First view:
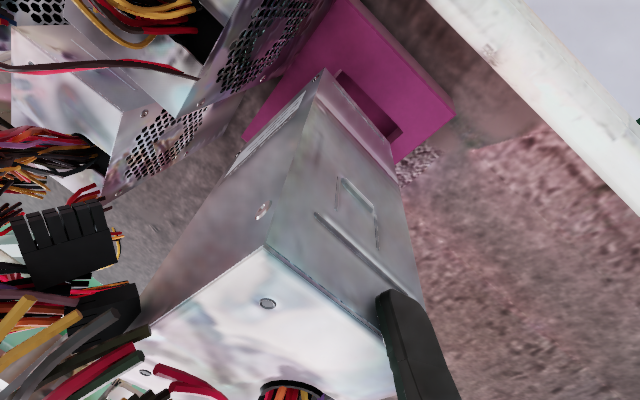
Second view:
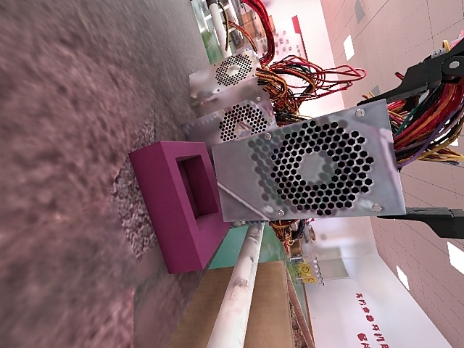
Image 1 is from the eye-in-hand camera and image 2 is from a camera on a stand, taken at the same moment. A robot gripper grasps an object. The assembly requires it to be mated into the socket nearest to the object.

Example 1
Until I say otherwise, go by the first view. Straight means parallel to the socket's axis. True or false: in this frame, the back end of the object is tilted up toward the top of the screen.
False

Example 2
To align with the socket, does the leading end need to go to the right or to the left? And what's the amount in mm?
right, 7 mm

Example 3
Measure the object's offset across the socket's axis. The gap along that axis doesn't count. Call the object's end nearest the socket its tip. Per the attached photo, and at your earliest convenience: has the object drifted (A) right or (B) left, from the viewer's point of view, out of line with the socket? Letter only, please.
B

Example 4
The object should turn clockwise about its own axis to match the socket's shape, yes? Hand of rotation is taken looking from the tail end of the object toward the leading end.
no

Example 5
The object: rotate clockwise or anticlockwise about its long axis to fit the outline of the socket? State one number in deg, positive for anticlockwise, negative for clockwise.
7

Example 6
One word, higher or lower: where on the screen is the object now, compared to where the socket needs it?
higher

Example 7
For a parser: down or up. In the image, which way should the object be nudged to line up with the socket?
down

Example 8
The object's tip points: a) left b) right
a
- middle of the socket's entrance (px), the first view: (334, 139)
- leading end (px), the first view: (311, 146)
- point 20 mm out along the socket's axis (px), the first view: (328, 149)
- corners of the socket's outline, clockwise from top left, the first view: (340, 67), (404, 131), (330, 196), (275, 146)
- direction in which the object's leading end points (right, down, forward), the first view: [0.09, -0.58, 0.81]
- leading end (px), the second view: (231, 180)
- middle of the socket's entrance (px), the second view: (200, 188)
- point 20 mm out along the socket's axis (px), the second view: (214, 184)
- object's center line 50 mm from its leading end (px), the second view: (270, 174)
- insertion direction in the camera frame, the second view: [-0.92, 0.26, 0.29]
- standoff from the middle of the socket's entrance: 38 mm
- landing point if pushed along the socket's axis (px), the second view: (204, 188)
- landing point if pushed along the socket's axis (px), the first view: (326, 129)
